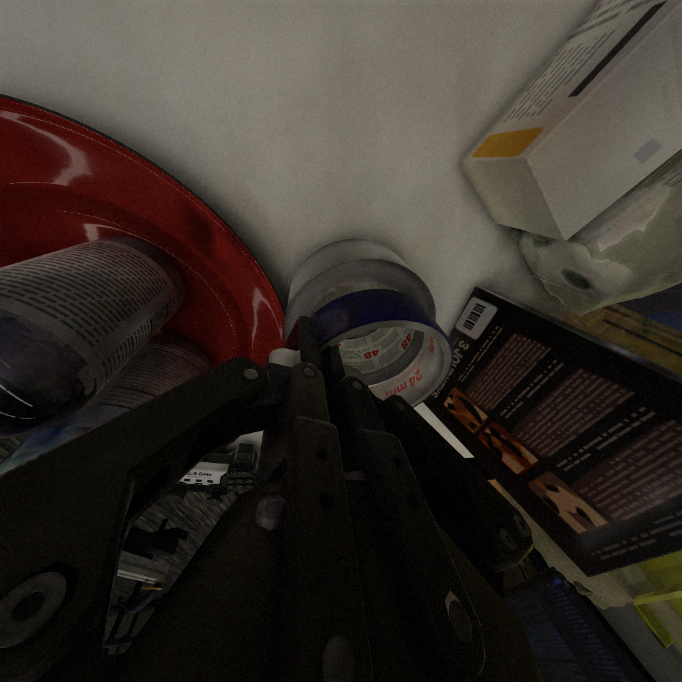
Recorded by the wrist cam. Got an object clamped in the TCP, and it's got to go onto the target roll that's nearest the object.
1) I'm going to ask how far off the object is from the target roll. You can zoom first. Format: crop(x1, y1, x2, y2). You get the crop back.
crop(200, 160, 500, 460)
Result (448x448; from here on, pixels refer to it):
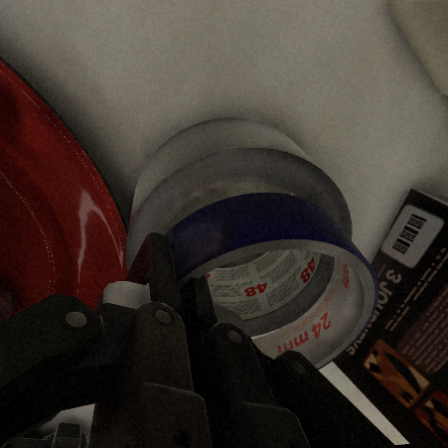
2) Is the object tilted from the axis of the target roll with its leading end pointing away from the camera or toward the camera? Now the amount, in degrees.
toward, 7°
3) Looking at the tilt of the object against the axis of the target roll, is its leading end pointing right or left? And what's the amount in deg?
left, 2°
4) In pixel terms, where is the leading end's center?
(245,285)
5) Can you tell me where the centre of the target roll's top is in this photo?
(241,261)
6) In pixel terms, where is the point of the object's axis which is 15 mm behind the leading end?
(255,312)
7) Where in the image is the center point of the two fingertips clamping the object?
(162,262)
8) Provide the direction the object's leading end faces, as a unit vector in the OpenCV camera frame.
[-0.17, -0.66, 0.74]
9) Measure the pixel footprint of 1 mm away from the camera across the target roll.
1.8
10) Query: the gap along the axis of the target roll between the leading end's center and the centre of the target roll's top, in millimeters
17.2 mm
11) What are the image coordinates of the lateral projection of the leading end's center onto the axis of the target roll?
(248,284)
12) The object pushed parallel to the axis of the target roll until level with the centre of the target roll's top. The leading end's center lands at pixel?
(238,262)
